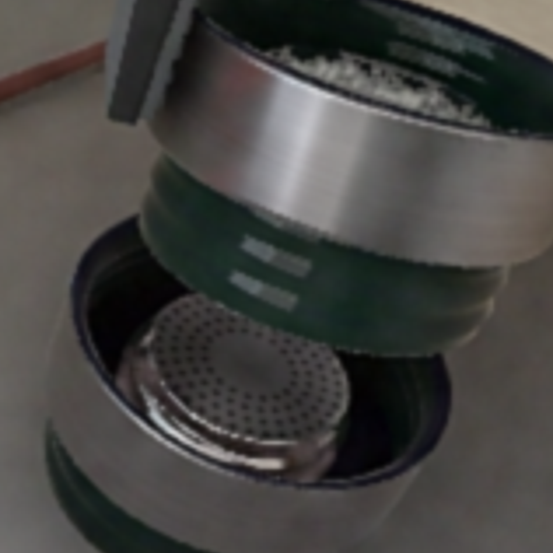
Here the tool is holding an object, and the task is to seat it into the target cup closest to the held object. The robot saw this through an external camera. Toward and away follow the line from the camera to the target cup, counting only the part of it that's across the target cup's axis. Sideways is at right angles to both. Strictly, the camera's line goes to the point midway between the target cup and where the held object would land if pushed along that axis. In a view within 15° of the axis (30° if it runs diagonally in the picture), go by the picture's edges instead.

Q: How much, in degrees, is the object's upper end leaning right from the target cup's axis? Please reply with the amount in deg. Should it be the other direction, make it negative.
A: -6
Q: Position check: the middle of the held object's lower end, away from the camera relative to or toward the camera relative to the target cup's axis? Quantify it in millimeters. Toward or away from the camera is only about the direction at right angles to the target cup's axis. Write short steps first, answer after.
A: Bottom at [308, 265], target cup at [264, 335]
Gap along the axis ≈ 9.5 mm
Pushed straight in, it lands at [286, 307]
Its miss has a component of 34.2 px away from the camera
Scale that way ≈ 3.62 px/mm
Offset = 34.2 / 3.62 = 9.4 mm
Final answer: 9.4 mm away
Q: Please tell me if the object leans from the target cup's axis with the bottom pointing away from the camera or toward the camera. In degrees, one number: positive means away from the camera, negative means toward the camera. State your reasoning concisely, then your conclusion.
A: If it were straight, the object would be seen about 55° from end-on
It's seen about 69° from end-on
Its upper end leans 69 - 55 = 14° away from the camera, so its bottom points toward the camera
Final answer: -14
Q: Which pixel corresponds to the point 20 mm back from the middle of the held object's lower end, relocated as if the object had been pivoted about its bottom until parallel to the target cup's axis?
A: [358, 168]
